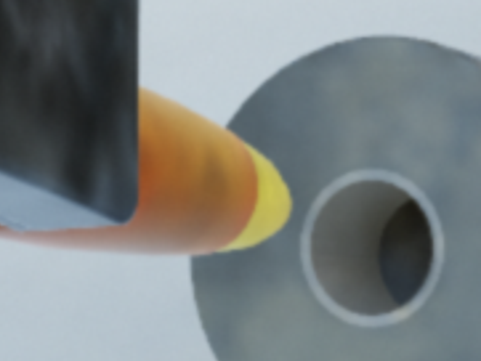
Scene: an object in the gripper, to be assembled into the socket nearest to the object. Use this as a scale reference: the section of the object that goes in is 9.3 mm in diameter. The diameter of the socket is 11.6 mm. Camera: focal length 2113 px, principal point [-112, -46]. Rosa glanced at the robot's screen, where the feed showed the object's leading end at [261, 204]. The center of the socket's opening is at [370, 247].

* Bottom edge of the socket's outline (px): [362, 315]
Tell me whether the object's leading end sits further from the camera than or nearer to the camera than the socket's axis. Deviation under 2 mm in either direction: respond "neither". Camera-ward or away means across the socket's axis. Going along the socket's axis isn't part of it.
neither
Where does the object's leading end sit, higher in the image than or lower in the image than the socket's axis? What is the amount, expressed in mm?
Higher, 2 mm
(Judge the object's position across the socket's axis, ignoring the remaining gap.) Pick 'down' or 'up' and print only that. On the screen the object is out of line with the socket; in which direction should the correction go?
down
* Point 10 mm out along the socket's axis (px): [313, 239]
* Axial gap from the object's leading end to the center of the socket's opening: 18 mm
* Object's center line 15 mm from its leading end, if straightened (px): [159, 188]
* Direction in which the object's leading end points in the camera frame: [0.48, 0.18, 0.86]
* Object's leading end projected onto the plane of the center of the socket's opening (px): [367, 220]
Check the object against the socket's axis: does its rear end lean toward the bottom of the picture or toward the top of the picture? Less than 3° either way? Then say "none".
none
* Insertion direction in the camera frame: [0.64, 0.17, 0.75]
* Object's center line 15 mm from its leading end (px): [194, 187]
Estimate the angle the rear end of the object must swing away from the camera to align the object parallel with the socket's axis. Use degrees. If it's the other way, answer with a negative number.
10.9
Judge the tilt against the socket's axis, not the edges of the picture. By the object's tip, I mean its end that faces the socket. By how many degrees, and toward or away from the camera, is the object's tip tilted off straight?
10.9 degrees, away from the camera.
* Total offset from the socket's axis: 2 mm
